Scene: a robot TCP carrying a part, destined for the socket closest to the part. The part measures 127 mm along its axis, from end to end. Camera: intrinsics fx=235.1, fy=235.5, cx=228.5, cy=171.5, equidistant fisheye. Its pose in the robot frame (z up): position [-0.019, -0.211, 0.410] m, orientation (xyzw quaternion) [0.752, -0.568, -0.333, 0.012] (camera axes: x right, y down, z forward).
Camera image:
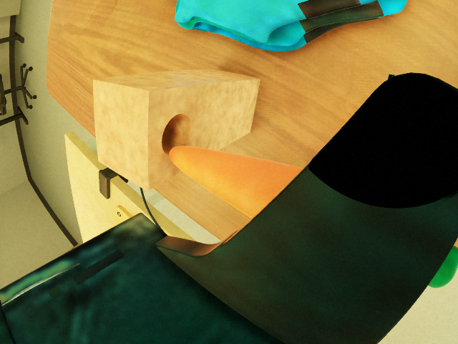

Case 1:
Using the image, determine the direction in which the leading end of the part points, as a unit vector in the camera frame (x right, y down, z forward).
[-0.88, -0.36, 0.31]
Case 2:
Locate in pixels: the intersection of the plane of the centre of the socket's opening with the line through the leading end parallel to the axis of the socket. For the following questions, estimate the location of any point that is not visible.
[170, 152]
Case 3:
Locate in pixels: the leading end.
[170, 152]
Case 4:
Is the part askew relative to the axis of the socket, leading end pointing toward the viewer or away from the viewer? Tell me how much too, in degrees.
Toward, 3°
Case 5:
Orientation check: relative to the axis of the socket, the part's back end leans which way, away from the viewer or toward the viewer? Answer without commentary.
Away
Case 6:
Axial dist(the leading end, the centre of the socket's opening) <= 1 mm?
Yes
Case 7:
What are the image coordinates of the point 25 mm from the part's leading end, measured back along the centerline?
[222, 173]
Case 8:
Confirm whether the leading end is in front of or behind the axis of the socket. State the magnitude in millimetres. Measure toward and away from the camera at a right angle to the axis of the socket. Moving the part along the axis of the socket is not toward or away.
0 mm
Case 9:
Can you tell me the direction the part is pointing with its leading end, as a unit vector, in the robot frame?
[0.02, 1.00, 0.04]
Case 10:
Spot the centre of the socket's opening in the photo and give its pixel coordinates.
[177, 135]
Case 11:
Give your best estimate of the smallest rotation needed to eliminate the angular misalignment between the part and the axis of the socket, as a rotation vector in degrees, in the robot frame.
[-3, 0, 1]
